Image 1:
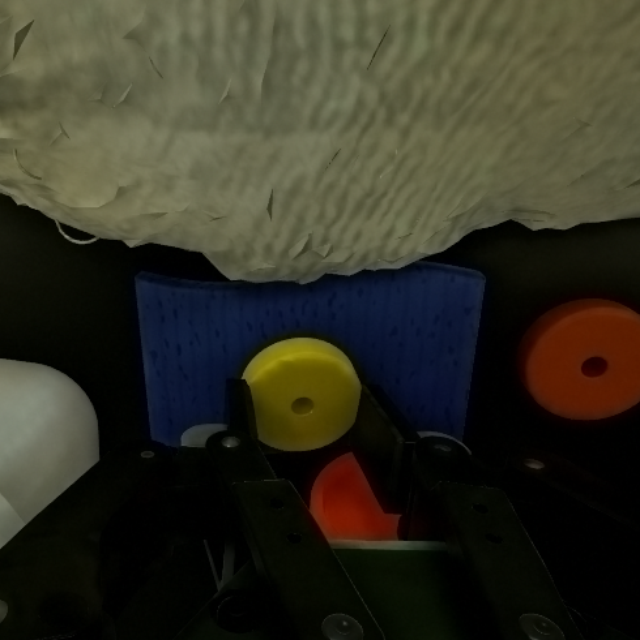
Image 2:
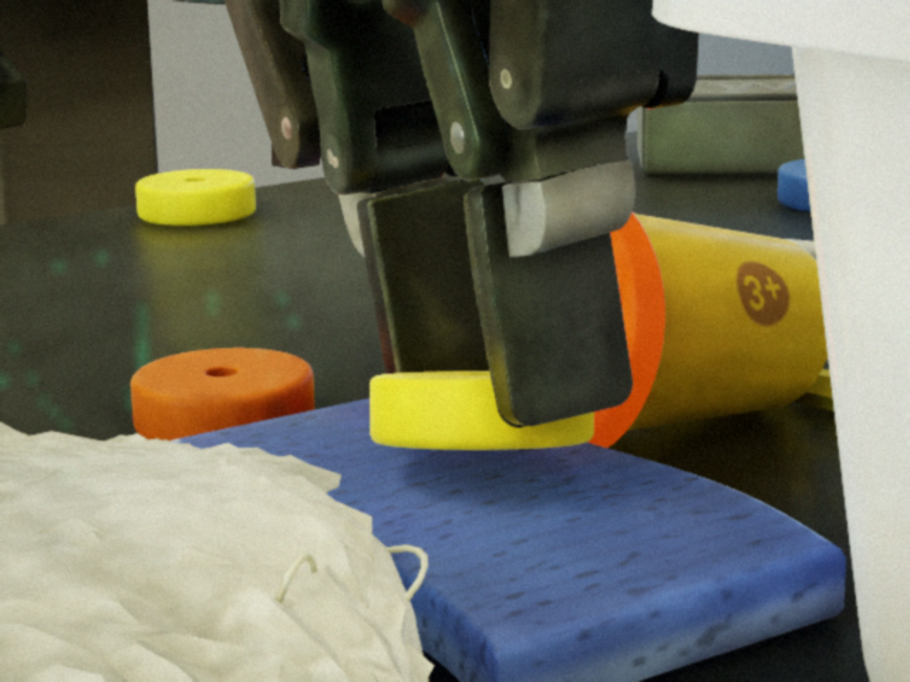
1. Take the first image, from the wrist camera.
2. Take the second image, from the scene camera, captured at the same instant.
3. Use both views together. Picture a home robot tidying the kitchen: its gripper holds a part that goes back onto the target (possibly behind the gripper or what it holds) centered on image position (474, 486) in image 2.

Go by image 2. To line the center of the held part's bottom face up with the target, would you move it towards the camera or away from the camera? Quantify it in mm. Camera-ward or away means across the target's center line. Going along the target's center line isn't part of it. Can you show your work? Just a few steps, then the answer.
Image 2: leading end at (482, 441), target at (474, 486)
Image 1: leading end at (297, 386), target at (298, 371)
Let g be the gap along the axis, d the offset away from image 2's camera, and s the offset to the right in image 2
s ≈ 1.3 mm
In image 2 it looks 7.2 mm out along the axis: 0.94 g + 0.35 d = 7.2
In image 1 it looks 0.3 mm across the axis (right is positive): 0.89 d - 0.45 s = 0.3
Solving: g = 7.3 mm, d = 1.0 mm
Answer: 1.0 mm towards

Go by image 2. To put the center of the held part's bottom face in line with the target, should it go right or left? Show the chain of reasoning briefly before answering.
Leading end at (482, 441), target at (474, 486)
Gap along the axis ≈ 7.3 mm
Pushed straight on, it lands at (482, 483)
Its miss has a component of 7.9 px right
Scale that way ≈ 6.13 px/mm
Offset = 7.9 / 6.13 = 1.3 mm
Answer: left

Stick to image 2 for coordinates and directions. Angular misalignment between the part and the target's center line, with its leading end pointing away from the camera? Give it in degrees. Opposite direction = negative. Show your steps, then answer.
If it were straight, the part would be seen about 71° from end-on
It's seen about 86° from end-on
Its rear end leans 86 - 71 = 15° away from the camera, so its leading end points towards the camera
Answer: -15

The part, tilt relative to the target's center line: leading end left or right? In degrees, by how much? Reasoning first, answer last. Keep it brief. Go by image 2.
Leading end at (482, 441)
10 mm back along its center line: (481, 380)
If it were straight, that would be at (480, 383)
The difference has a component of 0.7 px right
At about 6.2 px/mm, that's 0.7 / 6.2 = 0.1 mm
Its rear end leans asin(0.1 / 10) = 1° that way, so its leading end points left
Answer: 1 deg left
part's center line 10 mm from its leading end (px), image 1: (302, 405)
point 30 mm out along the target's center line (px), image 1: (292, 416)
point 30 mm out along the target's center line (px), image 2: (471, 308)
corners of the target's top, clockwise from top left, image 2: (142, 443), (450, 373), (866, 536), (511, 657)
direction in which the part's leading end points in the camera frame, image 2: [0.01, 1.00, 0.02]
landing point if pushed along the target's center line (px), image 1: (298, 376)

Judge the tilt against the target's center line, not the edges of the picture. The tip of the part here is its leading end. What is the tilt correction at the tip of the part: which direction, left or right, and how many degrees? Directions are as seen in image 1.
Right, 13°

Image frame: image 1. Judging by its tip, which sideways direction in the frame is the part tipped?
Left

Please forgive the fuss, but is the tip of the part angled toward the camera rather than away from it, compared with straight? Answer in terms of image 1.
Yes

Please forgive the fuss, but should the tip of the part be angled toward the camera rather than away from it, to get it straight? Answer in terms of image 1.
No
